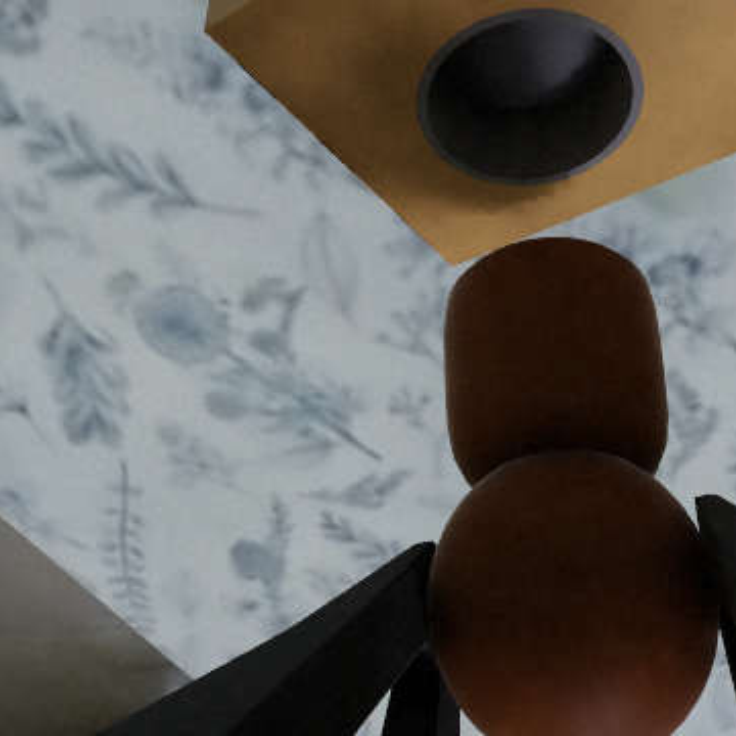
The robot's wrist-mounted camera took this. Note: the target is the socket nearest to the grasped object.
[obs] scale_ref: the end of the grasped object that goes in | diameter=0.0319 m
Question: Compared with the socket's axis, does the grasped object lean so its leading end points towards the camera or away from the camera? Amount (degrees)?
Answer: Away, 2°
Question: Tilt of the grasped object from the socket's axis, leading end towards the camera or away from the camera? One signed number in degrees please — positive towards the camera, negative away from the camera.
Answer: -2
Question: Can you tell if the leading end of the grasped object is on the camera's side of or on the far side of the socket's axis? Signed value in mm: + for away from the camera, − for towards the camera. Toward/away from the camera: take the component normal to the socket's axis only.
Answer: 10.8
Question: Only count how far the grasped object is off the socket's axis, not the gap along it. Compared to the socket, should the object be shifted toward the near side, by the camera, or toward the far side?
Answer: Toward the near side, 10.8 mm.
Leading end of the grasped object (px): (547, 297)
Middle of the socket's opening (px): (529, 107)
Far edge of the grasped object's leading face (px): (552, 350)
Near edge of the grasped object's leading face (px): (541, 231)
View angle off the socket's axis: 43°
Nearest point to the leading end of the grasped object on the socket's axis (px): (543, 254)
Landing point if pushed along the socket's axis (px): (533, 155)
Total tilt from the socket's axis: 2°
